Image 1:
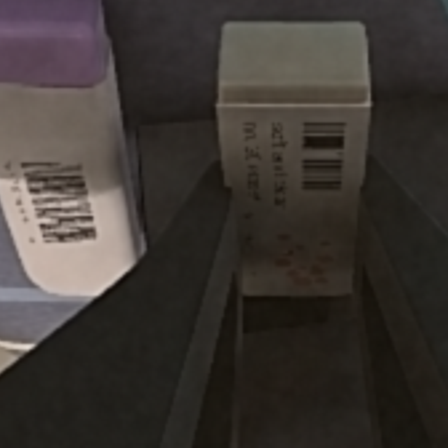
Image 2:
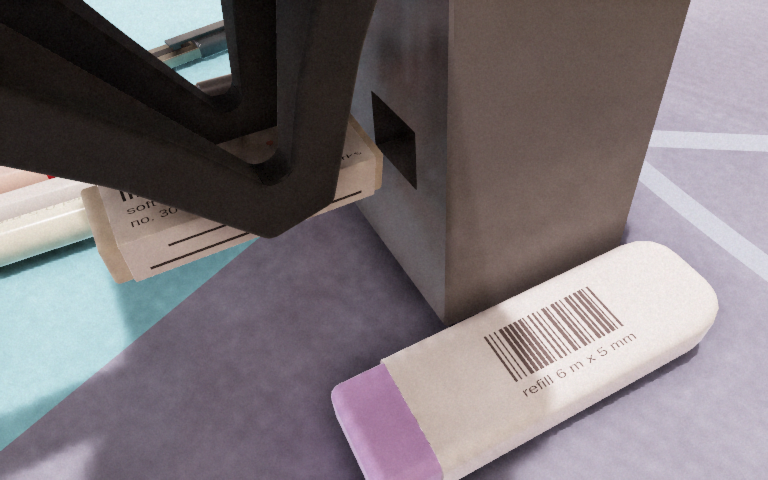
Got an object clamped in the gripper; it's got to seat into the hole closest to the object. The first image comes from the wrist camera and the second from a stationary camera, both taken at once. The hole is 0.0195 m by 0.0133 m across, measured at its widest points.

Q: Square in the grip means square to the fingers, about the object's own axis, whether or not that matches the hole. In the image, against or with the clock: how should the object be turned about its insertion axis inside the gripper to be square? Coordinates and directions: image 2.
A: against the clock

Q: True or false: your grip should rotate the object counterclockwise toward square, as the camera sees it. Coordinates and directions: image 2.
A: True

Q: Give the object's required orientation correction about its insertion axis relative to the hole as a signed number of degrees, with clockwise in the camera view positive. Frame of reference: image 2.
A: -11°

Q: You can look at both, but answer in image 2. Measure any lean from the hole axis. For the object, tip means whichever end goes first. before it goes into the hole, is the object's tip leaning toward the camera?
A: no

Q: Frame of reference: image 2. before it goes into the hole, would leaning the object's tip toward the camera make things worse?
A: no
